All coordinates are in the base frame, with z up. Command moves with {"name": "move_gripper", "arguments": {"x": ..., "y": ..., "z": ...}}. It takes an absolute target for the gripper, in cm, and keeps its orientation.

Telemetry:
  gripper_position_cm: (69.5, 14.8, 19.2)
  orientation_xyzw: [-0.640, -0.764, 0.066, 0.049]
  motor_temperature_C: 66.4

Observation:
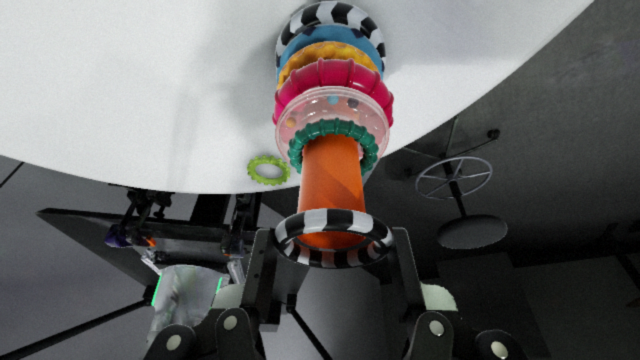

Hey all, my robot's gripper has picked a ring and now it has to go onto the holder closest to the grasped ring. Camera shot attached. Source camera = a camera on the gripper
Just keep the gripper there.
{"name": "move_gripper", "arguments": {"x": 69.5, "y": 14.8, "z": 19.2}}
